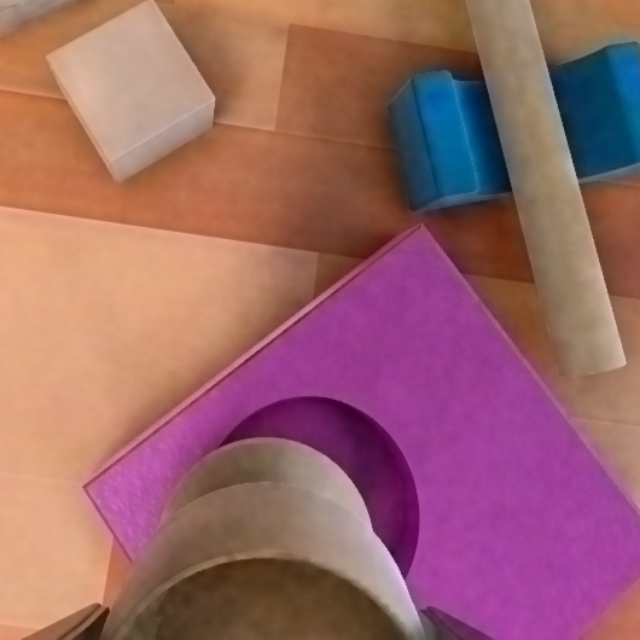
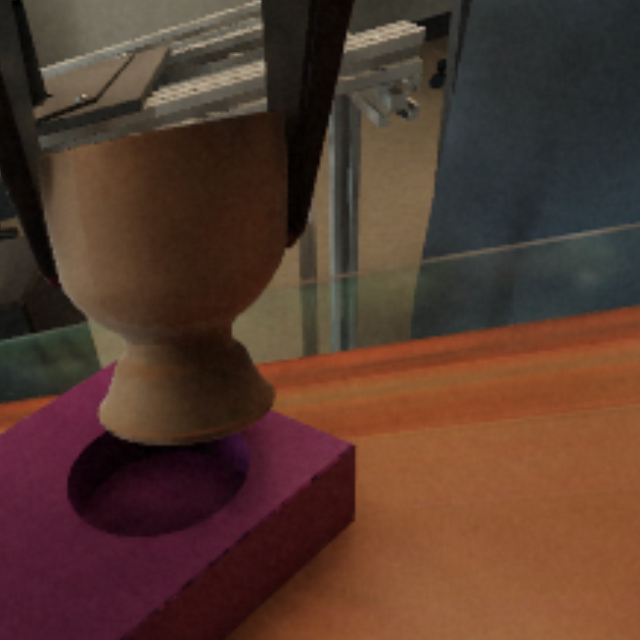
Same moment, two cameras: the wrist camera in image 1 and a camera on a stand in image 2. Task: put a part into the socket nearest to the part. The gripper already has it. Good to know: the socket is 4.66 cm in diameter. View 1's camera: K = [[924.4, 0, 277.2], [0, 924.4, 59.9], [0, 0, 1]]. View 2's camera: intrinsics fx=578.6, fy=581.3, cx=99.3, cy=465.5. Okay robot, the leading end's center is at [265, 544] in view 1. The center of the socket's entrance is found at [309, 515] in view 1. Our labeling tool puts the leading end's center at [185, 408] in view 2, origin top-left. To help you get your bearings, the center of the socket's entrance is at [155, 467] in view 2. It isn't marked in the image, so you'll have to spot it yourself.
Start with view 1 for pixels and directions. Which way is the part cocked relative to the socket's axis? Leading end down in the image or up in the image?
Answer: up
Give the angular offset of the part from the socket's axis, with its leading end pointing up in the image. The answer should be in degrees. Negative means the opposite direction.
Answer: +12
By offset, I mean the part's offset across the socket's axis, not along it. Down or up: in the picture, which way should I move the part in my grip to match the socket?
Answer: up
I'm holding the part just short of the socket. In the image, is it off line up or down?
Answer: down
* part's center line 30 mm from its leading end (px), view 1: [263, 627]
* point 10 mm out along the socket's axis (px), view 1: [316, 524]
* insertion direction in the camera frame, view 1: [-0.09, 0.29, 0.95]
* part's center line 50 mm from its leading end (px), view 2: [160, 176]
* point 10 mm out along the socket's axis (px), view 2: [146, 436]
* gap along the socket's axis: 13.9 mm
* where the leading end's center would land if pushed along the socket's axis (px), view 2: [194, 452]
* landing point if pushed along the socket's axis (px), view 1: [259, 530]
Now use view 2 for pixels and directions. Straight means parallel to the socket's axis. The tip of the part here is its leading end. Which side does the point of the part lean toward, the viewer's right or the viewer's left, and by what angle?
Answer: The viewer's left, 6°
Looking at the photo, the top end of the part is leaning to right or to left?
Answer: right
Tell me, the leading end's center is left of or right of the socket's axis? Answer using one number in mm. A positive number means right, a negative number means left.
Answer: +10.5
